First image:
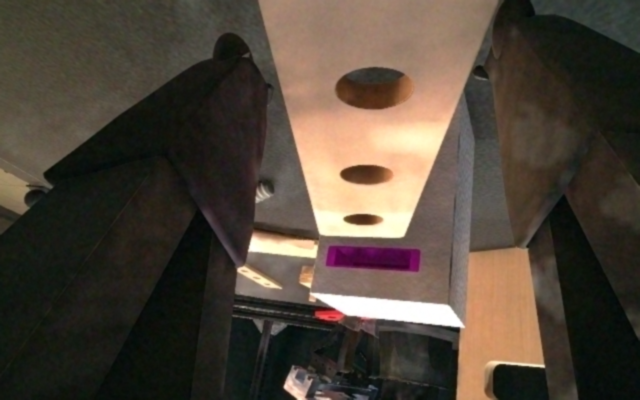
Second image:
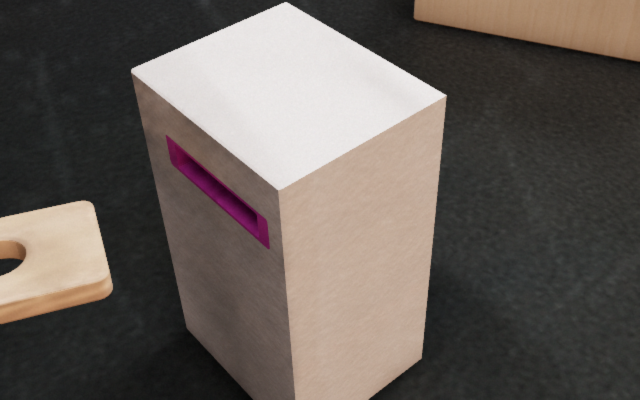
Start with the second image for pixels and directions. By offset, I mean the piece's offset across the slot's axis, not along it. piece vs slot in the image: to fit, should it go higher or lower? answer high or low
low
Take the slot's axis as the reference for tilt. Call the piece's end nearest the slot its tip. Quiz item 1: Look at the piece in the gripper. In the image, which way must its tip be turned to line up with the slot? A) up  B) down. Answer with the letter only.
A
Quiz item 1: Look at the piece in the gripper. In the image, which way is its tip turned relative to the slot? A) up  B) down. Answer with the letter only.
B
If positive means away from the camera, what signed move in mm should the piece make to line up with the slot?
-4.6 mm
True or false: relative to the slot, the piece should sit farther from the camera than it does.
False
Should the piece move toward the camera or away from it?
toward
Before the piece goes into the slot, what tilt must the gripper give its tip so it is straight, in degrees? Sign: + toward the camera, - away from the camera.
-12°
